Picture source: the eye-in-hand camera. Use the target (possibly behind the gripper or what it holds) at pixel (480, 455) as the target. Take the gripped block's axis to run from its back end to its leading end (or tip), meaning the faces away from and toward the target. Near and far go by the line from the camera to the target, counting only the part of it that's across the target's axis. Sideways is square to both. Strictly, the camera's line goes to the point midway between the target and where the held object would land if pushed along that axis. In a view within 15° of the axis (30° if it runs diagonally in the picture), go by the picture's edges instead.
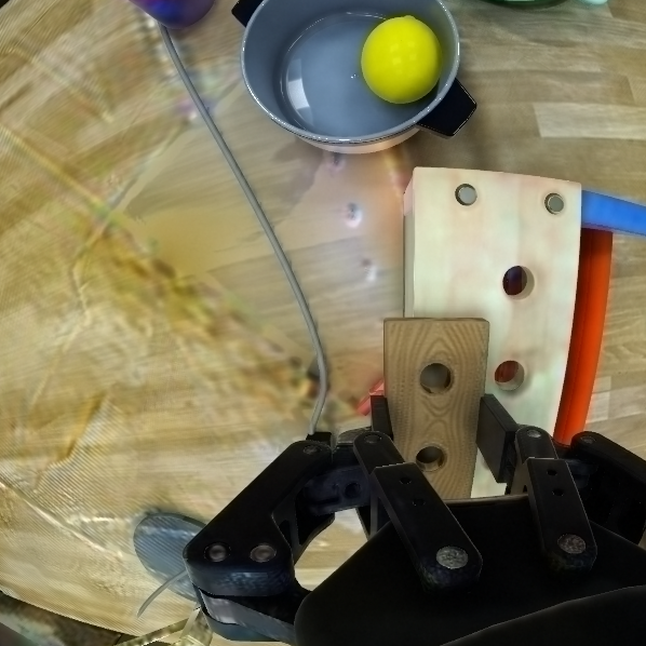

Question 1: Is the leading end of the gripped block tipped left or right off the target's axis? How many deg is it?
Left, 4.3°

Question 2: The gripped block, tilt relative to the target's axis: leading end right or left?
Left

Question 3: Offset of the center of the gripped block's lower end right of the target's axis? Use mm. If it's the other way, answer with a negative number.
-17

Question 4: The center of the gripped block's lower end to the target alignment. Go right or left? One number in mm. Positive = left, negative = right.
-17

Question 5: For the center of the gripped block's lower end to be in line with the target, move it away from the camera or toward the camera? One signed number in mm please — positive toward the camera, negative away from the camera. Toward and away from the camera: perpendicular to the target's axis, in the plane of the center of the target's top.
-30

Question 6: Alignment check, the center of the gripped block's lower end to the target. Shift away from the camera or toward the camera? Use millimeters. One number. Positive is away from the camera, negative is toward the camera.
+30

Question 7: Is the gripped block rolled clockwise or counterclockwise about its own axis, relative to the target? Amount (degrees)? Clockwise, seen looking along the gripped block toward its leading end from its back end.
Counterclockwise, 0.4°

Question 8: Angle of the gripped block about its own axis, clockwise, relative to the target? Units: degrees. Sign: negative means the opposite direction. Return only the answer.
-0.4

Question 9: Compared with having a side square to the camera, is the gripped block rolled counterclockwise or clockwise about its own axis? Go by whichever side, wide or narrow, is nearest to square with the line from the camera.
Clockwise

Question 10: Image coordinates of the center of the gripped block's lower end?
[430, 417]

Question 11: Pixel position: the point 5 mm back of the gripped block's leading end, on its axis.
[432, 422]

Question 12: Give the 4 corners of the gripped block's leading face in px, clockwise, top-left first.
[383, 316], [485, 317], [466, 497], [381, 500]

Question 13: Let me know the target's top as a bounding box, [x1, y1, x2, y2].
[392, 165, 583, 613]

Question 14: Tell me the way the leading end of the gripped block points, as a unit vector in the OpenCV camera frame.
[0.05, -0.34, 0.94]

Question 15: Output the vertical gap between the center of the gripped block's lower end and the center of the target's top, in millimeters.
5 mm

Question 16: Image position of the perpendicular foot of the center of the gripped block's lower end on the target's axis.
[482, 460]

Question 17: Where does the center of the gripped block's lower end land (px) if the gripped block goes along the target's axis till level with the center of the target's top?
[430, 412]

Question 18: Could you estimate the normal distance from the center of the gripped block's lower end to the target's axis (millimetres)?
34 mm
